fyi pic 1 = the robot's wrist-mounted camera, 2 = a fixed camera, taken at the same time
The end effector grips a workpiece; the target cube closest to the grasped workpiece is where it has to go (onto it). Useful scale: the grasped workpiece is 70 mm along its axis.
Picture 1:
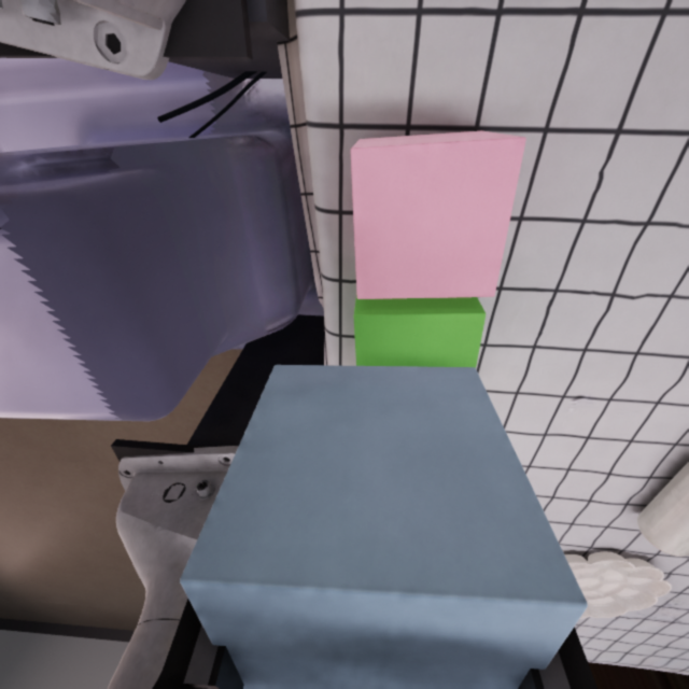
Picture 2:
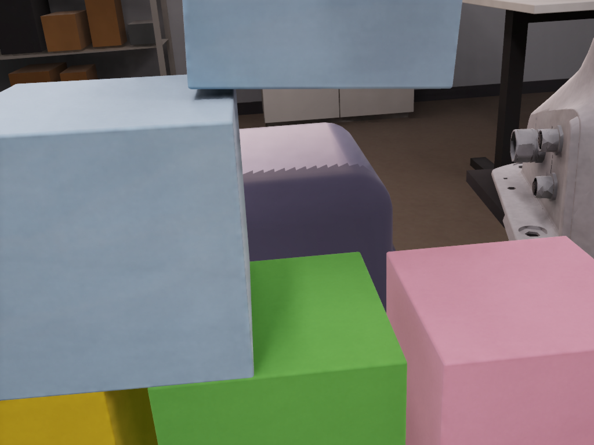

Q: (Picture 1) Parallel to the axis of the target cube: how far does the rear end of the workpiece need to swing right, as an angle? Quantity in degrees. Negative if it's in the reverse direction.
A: -2
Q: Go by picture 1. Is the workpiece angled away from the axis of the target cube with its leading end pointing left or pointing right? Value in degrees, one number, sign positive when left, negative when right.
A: 2
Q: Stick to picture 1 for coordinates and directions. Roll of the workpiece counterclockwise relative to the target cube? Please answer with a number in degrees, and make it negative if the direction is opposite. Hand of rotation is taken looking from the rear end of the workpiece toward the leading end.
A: -2
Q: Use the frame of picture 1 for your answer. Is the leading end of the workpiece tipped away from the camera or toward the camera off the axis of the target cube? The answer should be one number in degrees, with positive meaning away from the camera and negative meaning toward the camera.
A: 4
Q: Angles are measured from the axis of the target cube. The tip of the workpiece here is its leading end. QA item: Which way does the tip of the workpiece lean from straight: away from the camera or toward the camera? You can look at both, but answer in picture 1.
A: The tip leans 4° away from the camera.
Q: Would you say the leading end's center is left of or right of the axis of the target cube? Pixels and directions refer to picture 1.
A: left
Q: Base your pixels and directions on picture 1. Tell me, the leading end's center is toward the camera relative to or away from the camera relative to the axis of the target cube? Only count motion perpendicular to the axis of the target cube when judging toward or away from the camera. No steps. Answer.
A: toward
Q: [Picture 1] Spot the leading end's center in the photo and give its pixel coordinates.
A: (371, 438)
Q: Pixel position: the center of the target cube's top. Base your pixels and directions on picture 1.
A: (416, 346)
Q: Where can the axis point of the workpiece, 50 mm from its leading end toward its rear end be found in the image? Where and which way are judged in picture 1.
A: (372, 574)
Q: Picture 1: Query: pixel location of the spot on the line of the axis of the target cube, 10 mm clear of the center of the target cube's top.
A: (418, 356)
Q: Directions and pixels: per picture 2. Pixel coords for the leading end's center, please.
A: (311, 66)
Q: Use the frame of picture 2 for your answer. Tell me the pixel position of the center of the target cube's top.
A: (317, 303)
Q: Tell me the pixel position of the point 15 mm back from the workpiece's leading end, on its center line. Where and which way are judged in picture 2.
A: (312, 16)
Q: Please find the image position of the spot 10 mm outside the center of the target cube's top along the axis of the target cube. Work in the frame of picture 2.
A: (316, 275)
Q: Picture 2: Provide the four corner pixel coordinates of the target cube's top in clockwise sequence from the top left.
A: (250, 260), (361, 250), (409, 362), (255, 378)
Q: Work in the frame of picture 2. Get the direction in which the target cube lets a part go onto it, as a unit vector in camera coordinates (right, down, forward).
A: [0.06, 0.92, 0.39]
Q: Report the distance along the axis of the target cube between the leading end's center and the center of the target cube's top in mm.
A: 71.2 mm
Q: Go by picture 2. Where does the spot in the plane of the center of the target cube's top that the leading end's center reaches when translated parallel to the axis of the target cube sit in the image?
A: (320, 267)
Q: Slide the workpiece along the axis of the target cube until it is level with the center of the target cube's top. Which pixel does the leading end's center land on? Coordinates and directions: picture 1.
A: (374, 340)
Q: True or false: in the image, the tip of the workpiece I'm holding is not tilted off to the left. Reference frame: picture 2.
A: False
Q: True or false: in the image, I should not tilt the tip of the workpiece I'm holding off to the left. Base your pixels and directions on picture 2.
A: True
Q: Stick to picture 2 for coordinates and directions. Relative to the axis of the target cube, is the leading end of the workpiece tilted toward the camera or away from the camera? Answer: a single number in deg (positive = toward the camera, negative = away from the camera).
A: -1
